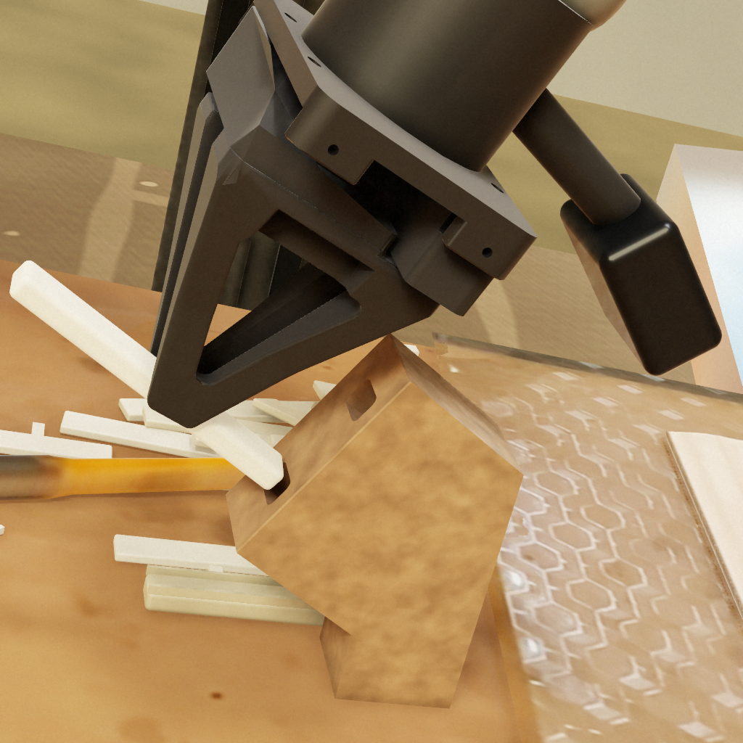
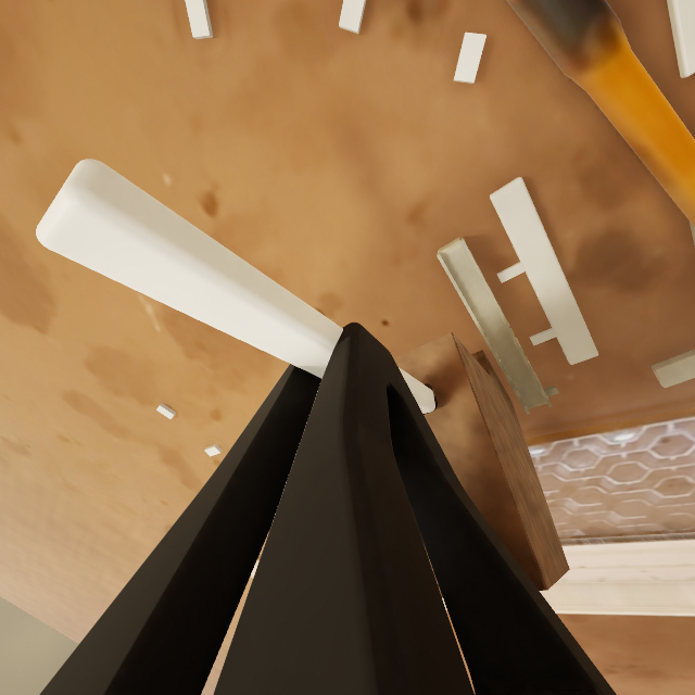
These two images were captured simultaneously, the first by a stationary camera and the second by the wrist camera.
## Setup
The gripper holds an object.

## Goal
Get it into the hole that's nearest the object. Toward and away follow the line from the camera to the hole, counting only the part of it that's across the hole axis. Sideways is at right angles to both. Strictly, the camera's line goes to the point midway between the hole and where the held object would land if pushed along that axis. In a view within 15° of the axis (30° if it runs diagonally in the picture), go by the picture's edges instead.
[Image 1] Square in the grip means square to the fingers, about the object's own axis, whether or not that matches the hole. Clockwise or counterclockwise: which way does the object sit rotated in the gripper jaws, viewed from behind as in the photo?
Clockwise

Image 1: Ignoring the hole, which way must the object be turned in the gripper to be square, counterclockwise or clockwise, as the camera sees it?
It must be turned counterclockwise in the gripper.

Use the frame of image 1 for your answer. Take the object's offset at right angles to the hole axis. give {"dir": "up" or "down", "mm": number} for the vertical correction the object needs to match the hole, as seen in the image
{"dir": "down", "mm": 2.0}

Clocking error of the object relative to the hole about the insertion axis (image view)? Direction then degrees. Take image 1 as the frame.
CW 6 deg

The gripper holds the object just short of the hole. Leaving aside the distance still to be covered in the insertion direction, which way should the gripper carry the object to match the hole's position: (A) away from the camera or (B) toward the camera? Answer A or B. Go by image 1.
B
